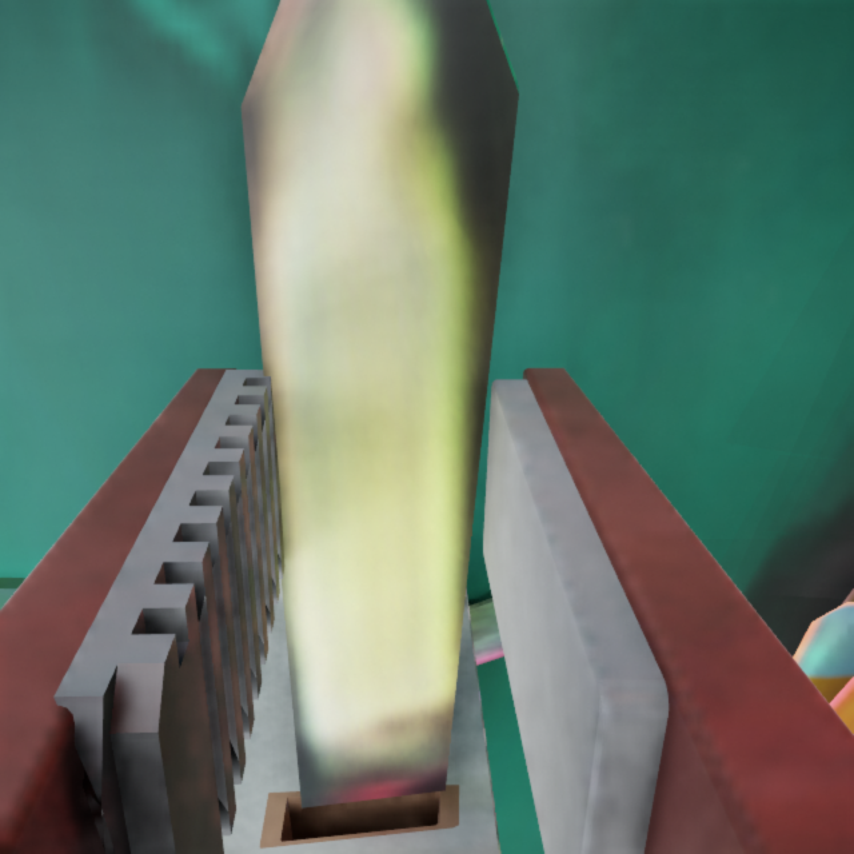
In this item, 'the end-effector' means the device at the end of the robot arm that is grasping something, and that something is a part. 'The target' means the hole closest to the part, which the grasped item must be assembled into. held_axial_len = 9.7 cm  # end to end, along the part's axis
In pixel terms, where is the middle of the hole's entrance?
x=362, y=815
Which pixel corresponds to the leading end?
x=375, y=788
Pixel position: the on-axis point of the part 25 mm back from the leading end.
x=374, y=646
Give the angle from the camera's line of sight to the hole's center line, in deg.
26.2
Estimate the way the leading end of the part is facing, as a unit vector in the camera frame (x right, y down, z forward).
[-0.03, 0.85, 0.53]
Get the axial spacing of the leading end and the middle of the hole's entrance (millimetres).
1
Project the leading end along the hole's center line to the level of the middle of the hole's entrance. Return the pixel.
x=375, y=794
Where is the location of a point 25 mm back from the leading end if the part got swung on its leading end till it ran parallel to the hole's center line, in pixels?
x=375, y=668
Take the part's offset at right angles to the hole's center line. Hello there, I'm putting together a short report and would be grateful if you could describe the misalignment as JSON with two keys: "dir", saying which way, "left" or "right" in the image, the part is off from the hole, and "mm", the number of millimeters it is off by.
{"dir": "right", "mm": 2}
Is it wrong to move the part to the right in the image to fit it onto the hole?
Yes
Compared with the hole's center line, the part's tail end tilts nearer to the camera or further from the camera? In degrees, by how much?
6.7 deg further
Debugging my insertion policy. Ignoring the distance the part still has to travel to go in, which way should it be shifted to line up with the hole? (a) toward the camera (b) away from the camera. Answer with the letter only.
a
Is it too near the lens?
No
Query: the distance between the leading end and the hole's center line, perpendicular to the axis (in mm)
3
